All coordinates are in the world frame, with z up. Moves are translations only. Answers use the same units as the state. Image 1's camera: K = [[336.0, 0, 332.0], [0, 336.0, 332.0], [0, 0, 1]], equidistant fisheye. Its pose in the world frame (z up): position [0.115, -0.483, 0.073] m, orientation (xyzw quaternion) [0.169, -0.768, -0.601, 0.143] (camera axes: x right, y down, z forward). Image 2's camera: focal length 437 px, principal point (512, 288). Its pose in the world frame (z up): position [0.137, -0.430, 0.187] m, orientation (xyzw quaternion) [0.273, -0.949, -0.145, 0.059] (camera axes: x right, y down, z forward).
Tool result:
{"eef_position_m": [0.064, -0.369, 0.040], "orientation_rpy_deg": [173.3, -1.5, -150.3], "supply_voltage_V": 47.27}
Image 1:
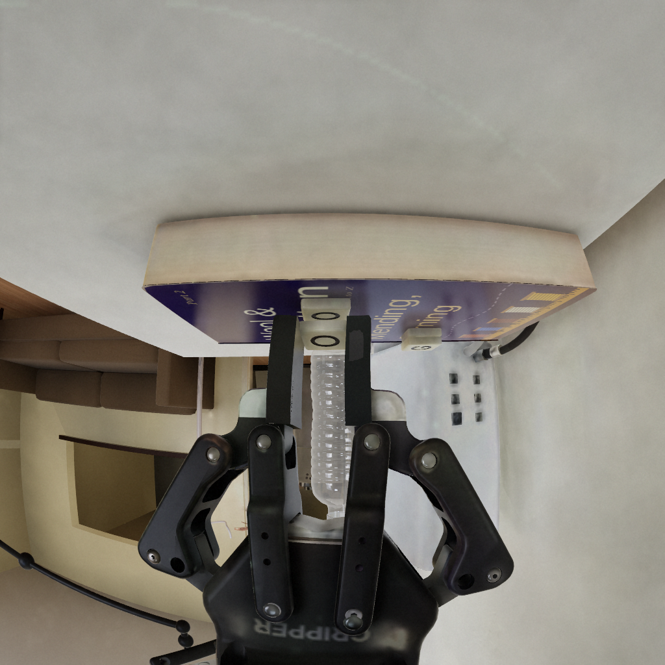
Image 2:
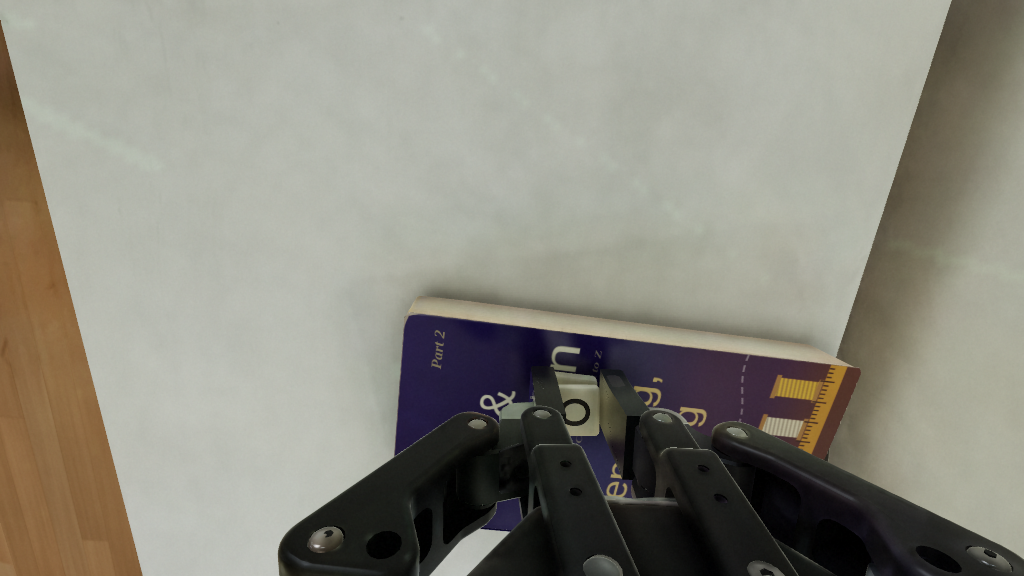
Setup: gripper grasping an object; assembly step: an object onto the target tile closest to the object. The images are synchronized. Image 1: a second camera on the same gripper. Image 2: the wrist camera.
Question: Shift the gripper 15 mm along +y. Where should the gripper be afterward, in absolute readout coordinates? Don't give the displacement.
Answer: [0.064, -0.354, 0.040]
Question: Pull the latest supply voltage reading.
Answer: 47.27 V
